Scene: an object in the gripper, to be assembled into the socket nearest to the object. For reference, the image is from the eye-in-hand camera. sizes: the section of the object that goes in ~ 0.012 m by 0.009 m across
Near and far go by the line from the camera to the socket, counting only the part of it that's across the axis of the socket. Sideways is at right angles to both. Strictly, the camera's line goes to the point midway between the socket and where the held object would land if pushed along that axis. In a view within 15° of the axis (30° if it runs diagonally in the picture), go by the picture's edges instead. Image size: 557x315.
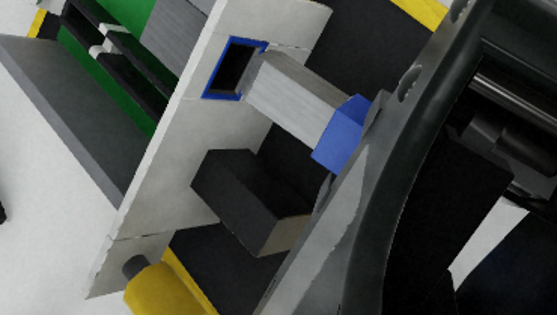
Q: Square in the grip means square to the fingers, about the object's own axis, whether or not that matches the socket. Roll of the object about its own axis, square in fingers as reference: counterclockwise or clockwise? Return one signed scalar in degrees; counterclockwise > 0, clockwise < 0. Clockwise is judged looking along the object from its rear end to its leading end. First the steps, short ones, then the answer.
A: Across its leading end, its midline runs from [246, 88] to [262, 50]
Square in the fingers, that would run from [243, 89] to [265, 49]
So it's rolled about 13° counterclockwise
So: +13
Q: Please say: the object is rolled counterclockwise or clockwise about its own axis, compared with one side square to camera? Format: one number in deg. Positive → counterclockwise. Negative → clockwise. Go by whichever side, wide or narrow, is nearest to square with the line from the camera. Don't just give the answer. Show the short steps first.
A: Across its leading end, its midline runs from [246, 88] to [262, 50]
Square to the camera, that would run from [241, 88] to [267, 50]
So it's rolled about 30° counterclockwise
So: +30
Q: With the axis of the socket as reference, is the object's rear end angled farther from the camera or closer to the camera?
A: farther
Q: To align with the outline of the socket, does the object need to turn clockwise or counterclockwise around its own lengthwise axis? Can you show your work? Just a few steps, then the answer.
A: Across its leading end, its midline runs from [246, 88] to [262, 50]
Matched to the socket, that would run from [243, 89] to [265, 49]
So it's rolled about 12° counterclockwise
So: clockwise
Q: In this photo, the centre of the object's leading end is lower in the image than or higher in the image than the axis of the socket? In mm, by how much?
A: higher, 3.1 mm
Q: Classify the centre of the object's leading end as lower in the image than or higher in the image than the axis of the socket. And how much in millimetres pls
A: higher, 3.1 mm
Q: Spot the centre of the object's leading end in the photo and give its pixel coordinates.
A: [254, 69]
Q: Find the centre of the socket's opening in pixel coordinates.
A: [235, 70]
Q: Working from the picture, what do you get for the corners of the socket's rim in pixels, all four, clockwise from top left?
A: [232, 43], [261, 48], [238, 95], [208, 93]
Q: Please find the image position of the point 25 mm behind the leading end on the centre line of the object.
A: [340, 129]
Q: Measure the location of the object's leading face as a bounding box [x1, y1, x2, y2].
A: [237, 46, 271, 92]
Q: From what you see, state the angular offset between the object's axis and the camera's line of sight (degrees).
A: 71°
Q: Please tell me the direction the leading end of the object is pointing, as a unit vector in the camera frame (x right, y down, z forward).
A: [-0.79, -0.55, 0.26]
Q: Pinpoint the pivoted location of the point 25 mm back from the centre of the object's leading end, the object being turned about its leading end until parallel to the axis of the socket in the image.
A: [327, 129]
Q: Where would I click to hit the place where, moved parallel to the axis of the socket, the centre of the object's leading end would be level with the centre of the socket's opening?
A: [243, 61]
